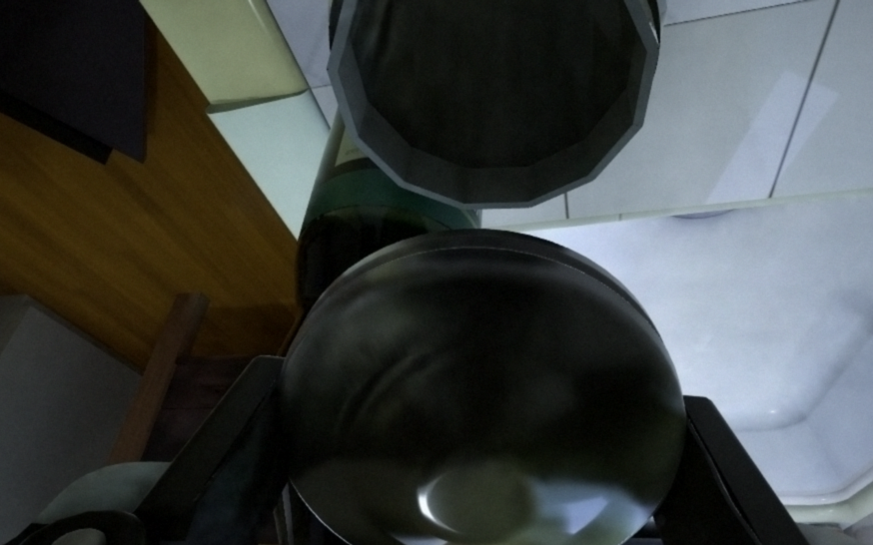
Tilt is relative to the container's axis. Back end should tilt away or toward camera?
away

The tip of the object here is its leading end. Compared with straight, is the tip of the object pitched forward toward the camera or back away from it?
The tip is pitched back away from the camera.

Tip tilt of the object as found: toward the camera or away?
As found, the tip is tilted 29° away from the camera.

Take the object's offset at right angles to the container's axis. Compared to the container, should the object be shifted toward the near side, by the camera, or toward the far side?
Toward the near side, 28 mm.

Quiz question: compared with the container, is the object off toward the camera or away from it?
Away from it
